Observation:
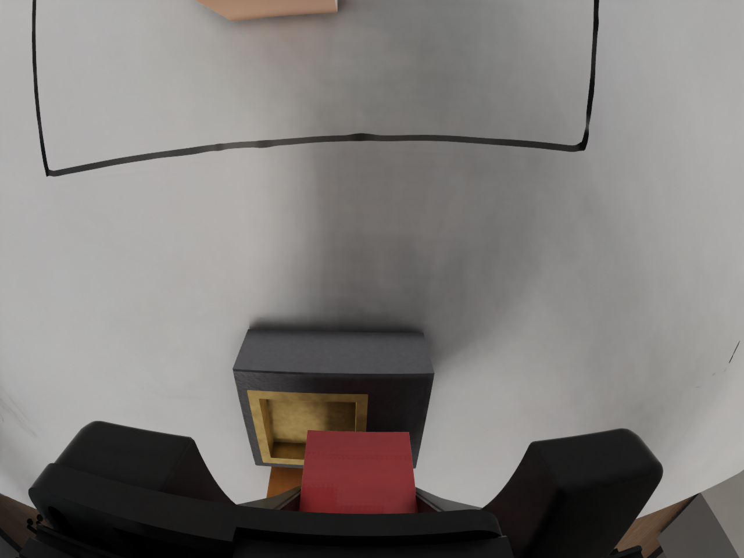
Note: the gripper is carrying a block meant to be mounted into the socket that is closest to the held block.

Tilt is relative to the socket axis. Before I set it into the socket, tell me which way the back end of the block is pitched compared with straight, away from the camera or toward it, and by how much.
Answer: Away from the camera by 4.0°

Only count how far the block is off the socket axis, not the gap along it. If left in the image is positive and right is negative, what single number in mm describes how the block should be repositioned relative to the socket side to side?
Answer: +21.3 mm

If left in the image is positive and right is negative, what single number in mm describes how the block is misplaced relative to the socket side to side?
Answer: -21.3 mm

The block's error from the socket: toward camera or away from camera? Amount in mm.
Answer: Toward camera, 1.9 mm.

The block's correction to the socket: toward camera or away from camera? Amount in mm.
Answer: Away from camera, 1.9 mm.

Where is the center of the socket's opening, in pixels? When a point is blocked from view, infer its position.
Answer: (309, 433)

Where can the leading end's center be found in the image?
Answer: (357, 458)

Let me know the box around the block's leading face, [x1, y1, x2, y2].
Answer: [307, 429, 409, 480]

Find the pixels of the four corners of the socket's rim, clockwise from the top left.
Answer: (258, 398), (356, 402), (355, 460), (270, 457)

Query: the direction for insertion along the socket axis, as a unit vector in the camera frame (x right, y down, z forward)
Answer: [-0.04, -0.44, 0.90]

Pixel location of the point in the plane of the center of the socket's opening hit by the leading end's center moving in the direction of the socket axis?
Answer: (356, 432)
